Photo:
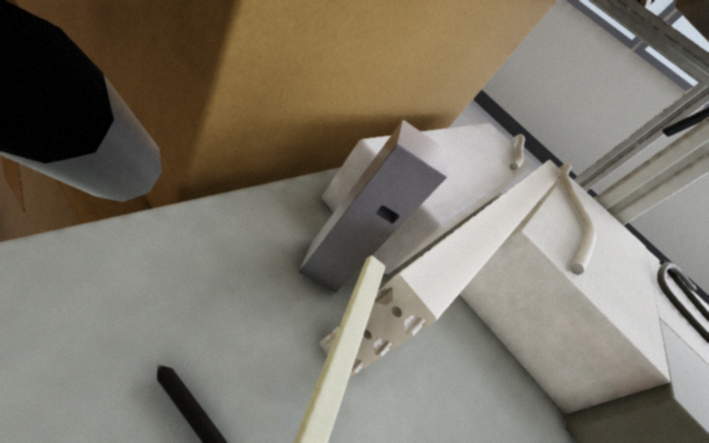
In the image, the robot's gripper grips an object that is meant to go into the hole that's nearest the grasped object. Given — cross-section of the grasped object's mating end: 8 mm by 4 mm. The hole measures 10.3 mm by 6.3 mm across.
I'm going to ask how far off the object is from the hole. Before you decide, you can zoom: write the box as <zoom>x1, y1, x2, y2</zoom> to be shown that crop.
<zoom>300, 160, 470, 330</zoom>
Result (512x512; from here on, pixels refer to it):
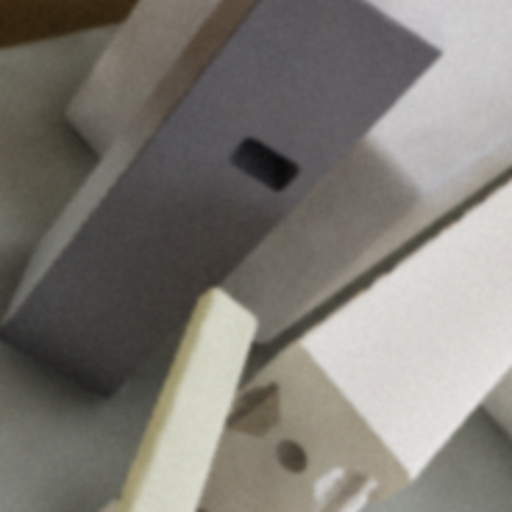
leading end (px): [229, 306]
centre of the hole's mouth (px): [264, 164]
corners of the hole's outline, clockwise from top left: [248, 134], [303, 168], [279, 193], [226, 160]
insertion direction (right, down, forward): [0.20, -0.60, 0.78]
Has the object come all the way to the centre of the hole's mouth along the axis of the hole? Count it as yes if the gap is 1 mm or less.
no
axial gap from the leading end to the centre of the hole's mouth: 31.5 mm
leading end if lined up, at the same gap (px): [235, 303]
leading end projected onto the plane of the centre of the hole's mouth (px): [259, 168]
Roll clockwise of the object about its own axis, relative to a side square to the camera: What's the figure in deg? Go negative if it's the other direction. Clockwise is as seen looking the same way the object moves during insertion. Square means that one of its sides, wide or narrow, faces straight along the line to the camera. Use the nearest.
26
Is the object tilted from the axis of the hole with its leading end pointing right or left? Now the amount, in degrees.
6 deg right
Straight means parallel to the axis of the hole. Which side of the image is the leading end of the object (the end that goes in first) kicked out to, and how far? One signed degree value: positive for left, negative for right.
-6°
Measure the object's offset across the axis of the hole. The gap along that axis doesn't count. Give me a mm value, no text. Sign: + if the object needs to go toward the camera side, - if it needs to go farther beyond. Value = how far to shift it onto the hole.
0.9
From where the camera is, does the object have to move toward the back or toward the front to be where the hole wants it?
front
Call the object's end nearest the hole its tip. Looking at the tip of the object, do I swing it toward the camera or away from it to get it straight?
Away
